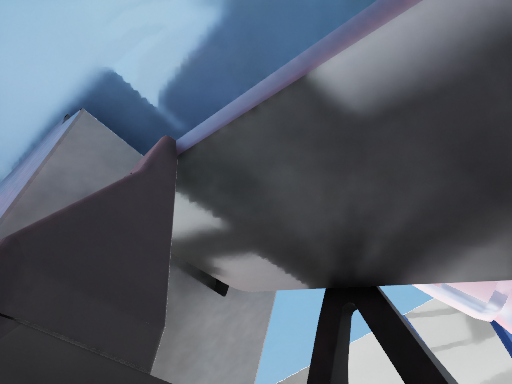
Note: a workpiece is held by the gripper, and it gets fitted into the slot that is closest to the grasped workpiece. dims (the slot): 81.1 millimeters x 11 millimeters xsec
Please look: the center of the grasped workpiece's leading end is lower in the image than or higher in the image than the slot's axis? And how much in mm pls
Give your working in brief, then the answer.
Leading end at (177, 246), slot at (169, 248)
Gap along the axis ≈ 6.2 mm
Pushed straight in, it lands at (169, 247)
Its miss has a component of 0.4 px up in the image
Scale that way ≈ 2.2 px/mm
Offset = 0.4 / 2.2 = 0.2 mm
Answer: Higher, 0.2 mm

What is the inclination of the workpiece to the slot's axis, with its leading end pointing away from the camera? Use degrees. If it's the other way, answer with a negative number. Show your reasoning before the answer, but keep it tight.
If it were straight, the workpiece would be seen about 37° from end-on
It's seen about 27° from end-on
Its tail end leans 37 - 27 = 10° towards the camera, so its leading end points away from the camera
Answer: 10

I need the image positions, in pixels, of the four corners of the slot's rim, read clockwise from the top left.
(100, 187), (231, 278), (225, 298), (87, 209)

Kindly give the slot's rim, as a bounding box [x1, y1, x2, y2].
[87, 187, 231, 298]

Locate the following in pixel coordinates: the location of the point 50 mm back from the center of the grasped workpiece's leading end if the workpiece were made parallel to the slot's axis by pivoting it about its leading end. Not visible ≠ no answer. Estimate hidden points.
(260, 227)
